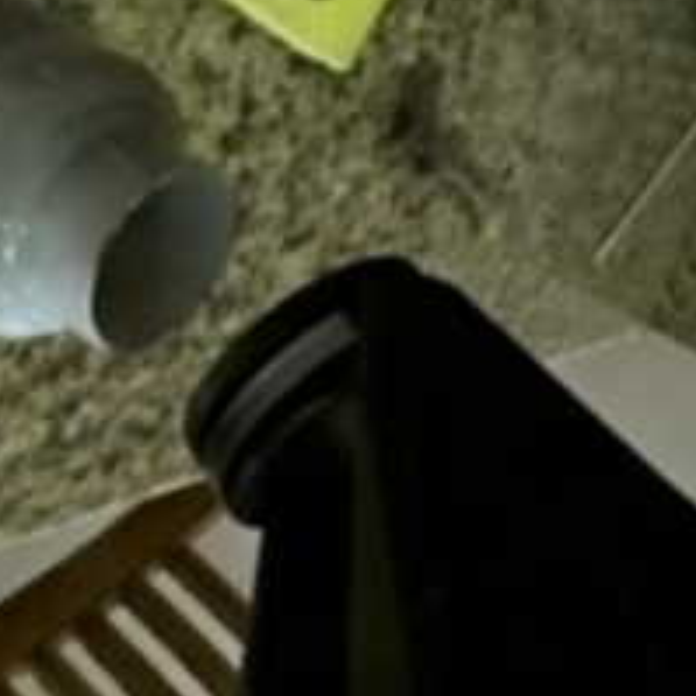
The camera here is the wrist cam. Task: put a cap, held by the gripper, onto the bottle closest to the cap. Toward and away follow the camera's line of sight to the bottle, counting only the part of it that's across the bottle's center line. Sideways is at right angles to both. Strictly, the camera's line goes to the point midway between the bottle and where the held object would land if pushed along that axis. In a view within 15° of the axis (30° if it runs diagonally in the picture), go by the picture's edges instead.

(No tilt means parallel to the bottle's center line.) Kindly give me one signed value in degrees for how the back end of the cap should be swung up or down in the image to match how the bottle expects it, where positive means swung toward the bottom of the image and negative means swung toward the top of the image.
-19°

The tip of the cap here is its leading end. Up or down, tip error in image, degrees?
Up 19°

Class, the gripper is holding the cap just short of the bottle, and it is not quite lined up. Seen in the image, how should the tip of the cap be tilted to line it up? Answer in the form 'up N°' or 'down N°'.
down 19°

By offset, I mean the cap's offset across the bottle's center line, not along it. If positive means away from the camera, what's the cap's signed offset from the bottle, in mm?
+5.5 mm

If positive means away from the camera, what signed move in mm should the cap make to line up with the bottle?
-5.5 mm
